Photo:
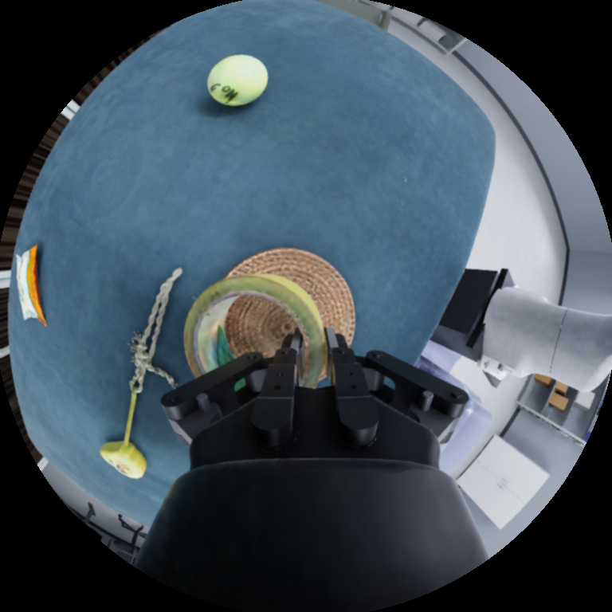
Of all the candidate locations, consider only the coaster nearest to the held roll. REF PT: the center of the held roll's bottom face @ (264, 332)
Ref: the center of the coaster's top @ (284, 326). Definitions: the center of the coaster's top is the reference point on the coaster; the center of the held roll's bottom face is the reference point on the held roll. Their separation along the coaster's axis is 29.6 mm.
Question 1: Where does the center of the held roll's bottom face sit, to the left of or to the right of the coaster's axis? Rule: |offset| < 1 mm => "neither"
Left
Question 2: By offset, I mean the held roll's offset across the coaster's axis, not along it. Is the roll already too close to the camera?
Yes
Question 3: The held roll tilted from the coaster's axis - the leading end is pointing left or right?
Right
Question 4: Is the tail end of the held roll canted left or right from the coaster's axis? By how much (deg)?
Left, 13°
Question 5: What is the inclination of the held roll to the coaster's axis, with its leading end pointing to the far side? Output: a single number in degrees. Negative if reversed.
2
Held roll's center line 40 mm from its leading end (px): (251, 348)
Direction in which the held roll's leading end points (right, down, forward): [0.04, -0.17, 0.99]
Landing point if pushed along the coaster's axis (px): (264, 323)
